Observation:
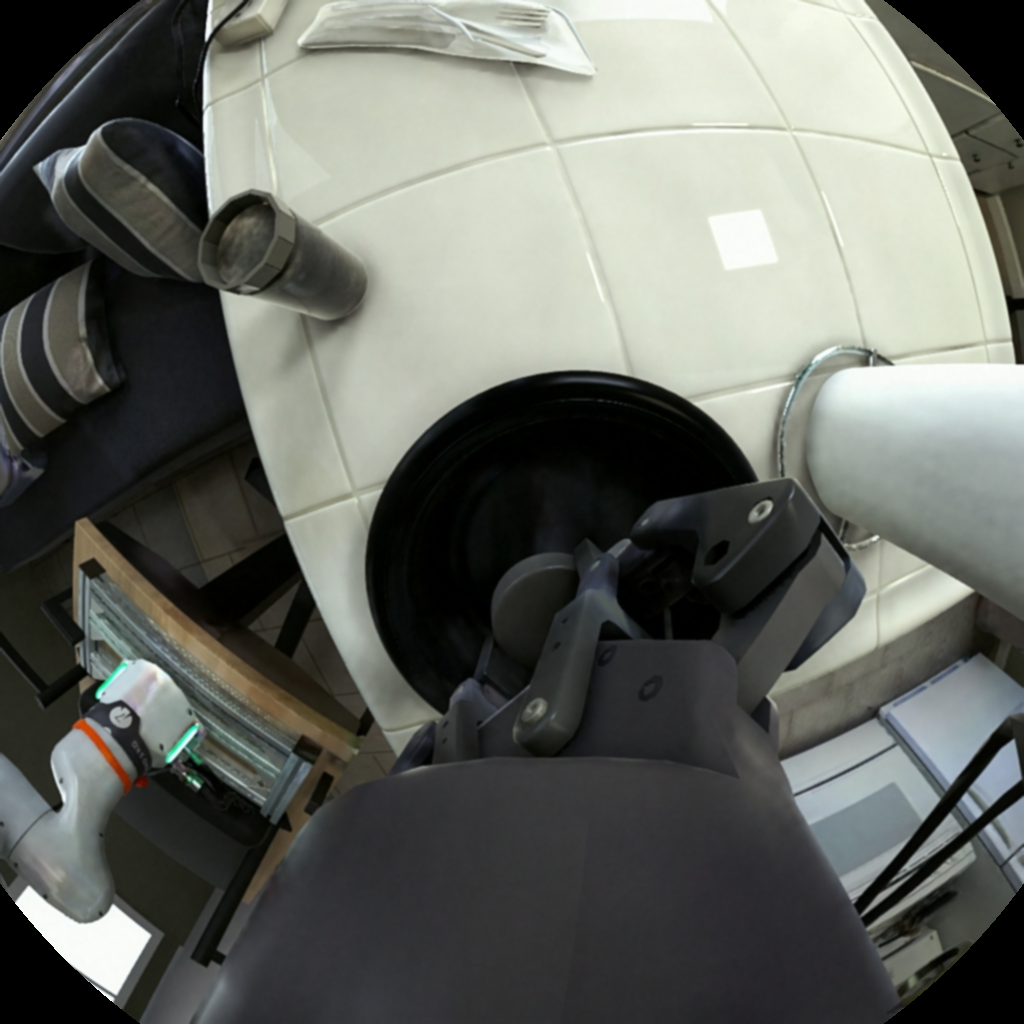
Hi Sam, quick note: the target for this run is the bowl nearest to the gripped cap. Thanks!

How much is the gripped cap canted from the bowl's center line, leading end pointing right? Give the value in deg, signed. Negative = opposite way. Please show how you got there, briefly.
Leading end at (550, 606)
10 mm back along its center line: (554, 619)
If it were straight, that would be at (551, 618)
The difference has a component of 3.0 px right
At about 2.74 px/mm, that's 3.0 / 2.74 = 1.1 mm
Its back end leans asin(1.1 / 10) = 6° that way, so its leading end points left
Final answer: -6
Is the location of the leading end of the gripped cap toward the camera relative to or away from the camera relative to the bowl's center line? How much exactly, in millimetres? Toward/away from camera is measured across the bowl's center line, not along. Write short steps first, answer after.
Leading end at (550, 606), bowl at (581, 604)
Gap along the axis ≈ 8.0 mm
Pushed straight in, it lands at (549, 597)
Its miss has a component of 11.1 px toward the camera
Scale that way ≈ 2.19 px/mm
Offset = 11.1 / 2.19 = 5.1 mm
Final answer: Toward, 5.1 mm
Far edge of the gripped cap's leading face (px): (557, 653)
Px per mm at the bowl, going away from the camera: 2.2
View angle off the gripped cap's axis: 30 degrees
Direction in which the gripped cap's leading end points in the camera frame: [-0.06, -0.27, 0.96]
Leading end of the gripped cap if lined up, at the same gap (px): (583, 613)
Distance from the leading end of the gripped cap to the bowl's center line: 13.3 mm
